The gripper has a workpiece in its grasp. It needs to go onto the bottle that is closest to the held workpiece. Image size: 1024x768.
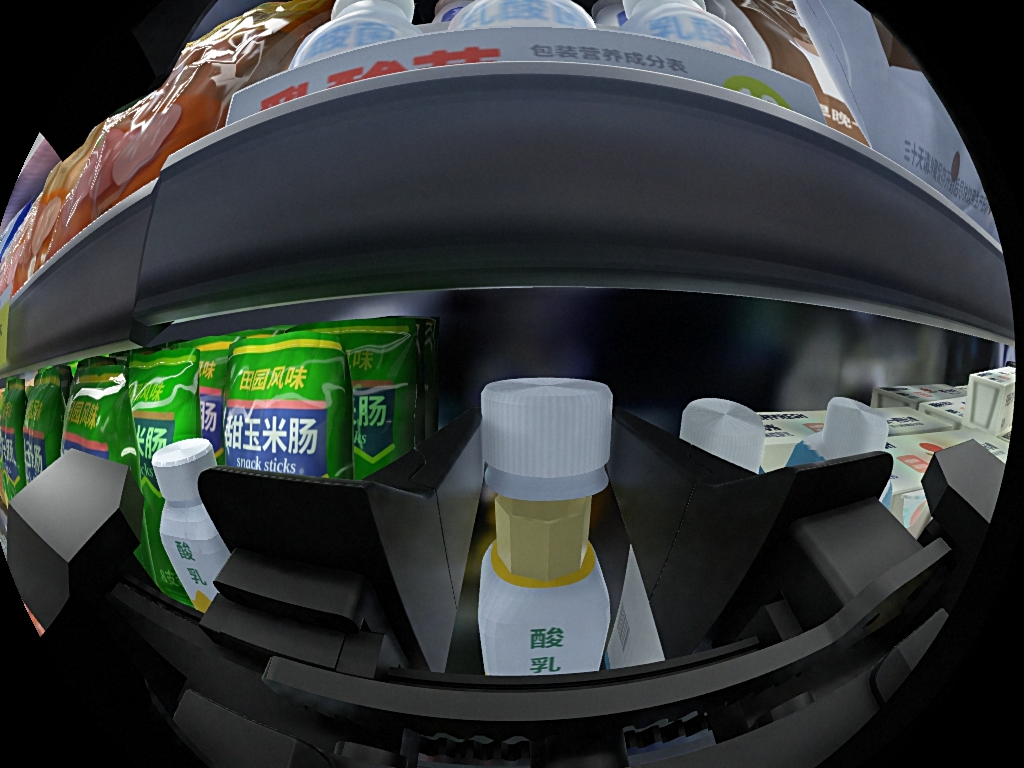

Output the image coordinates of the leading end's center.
(545, 473)
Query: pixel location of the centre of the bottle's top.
(543, 497)
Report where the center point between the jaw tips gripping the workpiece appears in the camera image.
(538, 424)
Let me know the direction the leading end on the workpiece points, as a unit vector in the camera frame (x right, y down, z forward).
[0.01, 0.99, 0.14]
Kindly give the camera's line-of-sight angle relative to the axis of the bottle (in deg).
60
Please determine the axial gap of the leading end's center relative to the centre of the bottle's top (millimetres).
11.1
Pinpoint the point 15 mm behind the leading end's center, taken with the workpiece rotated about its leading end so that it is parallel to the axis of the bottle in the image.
(546, 426)
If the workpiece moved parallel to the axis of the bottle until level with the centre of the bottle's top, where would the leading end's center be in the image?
(545, 505)
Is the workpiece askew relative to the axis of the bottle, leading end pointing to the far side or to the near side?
near side
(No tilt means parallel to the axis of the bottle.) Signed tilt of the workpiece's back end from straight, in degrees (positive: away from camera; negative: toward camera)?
+4°
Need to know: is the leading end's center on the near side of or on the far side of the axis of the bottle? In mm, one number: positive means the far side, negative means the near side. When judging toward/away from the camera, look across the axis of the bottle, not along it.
-5.3
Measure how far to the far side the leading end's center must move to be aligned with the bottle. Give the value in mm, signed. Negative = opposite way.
5.3
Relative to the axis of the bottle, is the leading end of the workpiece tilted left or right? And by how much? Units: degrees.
0 deg
